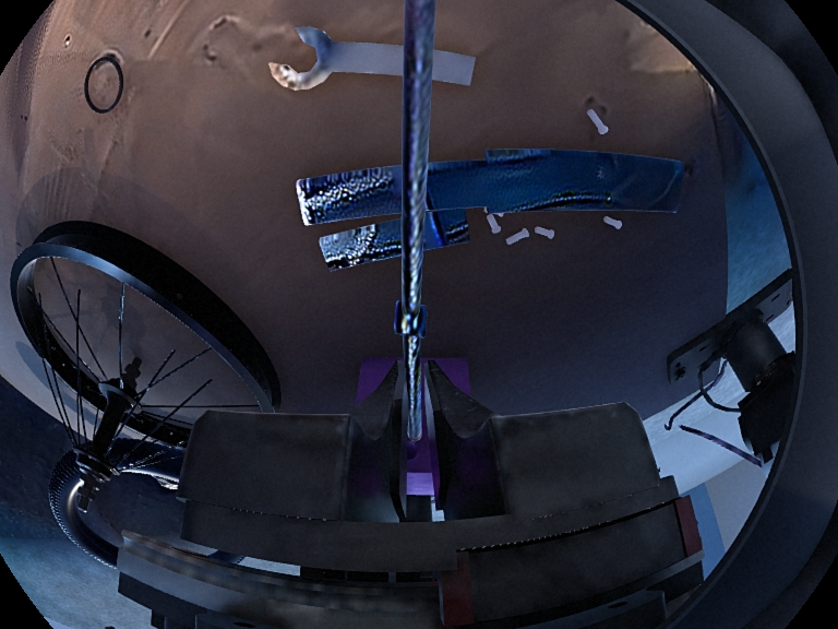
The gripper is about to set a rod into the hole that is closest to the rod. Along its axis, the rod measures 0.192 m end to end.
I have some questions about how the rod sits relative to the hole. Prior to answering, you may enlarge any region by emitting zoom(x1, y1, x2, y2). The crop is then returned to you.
zoom(360, 400, 470, 510)
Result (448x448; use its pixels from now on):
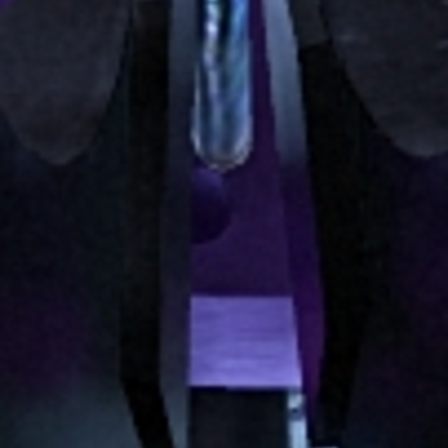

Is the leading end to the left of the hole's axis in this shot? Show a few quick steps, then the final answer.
Leading end at (222, 141), hole at (194, 205)
Gap along the axis ≈ 9.7 mm
Pushed straight in, it lands at (223, 168)
Its miss has a component of 30.8 px to the right
Scale that way ≈ 6.91 px/mm
Offset = 30.8 / 6.91 = 4.5 mm
So: no

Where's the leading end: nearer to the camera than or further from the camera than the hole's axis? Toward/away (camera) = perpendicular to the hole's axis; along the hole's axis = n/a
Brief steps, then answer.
Leading end at (222, 141), hole at (194, 205)
Gap along the axis ≈ 9.7 mm
Pushed straight in, it lands at (223, 168)
Its miss has a component of 35.5 px further from the camera
Scale that way ≈ 6.21 px/mm
Offset = 35.5 / 6.21 = 5.7 mm
So: further
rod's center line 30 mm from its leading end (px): (224, 36)
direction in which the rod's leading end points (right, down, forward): [-0.02, 0.72, 0.69]
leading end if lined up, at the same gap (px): (192, 179)
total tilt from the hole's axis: 1°
